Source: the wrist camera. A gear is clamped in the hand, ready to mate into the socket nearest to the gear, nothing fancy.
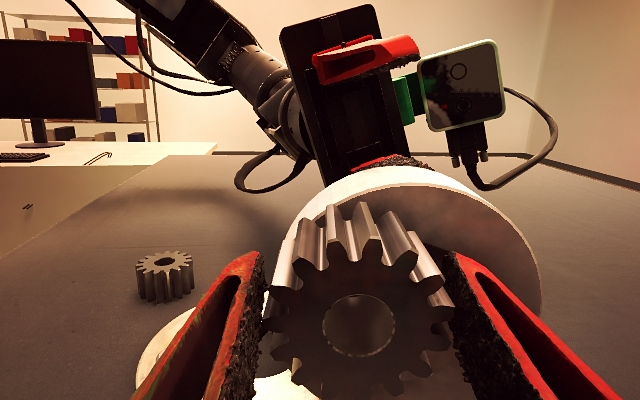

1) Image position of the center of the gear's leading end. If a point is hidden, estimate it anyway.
[350, 272]

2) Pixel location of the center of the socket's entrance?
[404, 315]

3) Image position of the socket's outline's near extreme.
[387, 244]

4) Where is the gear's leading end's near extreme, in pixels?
[331, 203]

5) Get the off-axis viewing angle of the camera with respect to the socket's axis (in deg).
35°

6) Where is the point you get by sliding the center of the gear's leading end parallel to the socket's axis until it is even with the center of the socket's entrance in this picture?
[349, 267]

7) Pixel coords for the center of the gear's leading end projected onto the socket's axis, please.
[407, 321]

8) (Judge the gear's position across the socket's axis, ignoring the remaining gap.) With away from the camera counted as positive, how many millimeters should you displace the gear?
19.6 mm

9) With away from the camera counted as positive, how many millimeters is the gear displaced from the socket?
-19.6 mm

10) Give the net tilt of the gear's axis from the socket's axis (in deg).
0°
